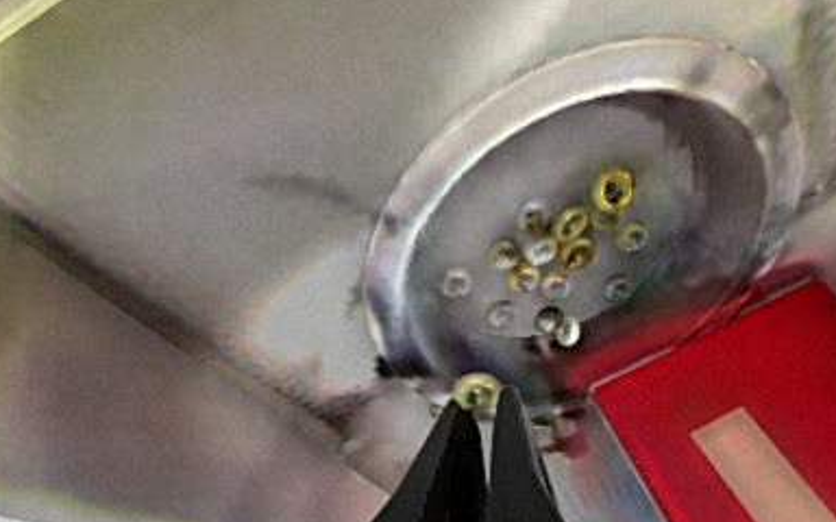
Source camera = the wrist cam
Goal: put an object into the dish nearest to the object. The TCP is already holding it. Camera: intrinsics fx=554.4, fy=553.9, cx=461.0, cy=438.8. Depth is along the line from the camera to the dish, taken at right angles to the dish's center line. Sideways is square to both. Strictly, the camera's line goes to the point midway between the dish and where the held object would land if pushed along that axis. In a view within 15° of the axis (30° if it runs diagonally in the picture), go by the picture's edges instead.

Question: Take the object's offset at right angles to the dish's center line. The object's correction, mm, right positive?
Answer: 31.6 mm

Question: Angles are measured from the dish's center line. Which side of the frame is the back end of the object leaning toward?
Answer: Left

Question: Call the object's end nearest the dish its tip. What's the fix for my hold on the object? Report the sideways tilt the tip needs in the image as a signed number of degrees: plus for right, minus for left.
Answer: -12°

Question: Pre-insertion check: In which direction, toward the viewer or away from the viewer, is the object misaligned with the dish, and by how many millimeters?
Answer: Toward the viewer, 12.4 mm
